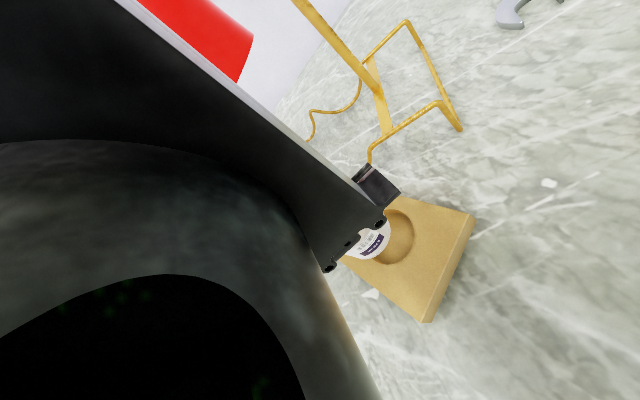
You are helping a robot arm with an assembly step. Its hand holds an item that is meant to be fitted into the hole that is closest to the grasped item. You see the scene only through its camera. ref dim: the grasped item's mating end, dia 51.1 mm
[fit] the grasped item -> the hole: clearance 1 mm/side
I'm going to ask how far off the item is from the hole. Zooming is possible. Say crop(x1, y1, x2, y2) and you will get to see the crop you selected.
crop(330, 160, 450, 280)
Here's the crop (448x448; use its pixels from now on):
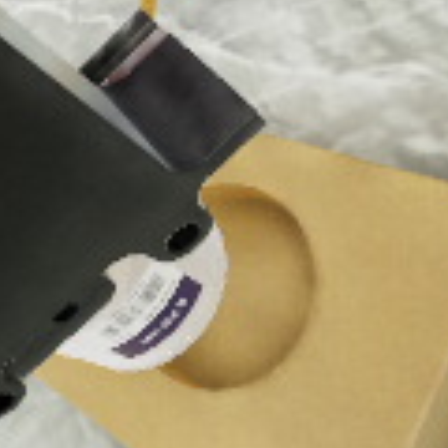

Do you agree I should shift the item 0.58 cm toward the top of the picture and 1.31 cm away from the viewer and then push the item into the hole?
Not yet. That move goes the wrong way. Tilt the item's back end 8° toward the bottom of the picture, pivoting on its leading end. Move the item 0.58 cm toward the top of the picture and 1.31 cm toward the viewer. Then push it straight in.

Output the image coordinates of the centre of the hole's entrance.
(212, 283)

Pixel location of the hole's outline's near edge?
(309, 319)

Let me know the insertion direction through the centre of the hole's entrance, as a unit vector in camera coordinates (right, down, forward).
[0.73, 0.32, 0.60]

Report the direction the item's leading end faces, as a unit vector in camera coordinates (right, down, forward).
[0.68, 0.45, 0.58]

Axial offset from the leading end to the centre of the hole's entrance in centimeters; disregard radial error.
1.09 cm

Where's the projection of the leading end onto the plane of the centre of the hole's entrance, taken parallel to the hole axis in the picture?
(164, 287)
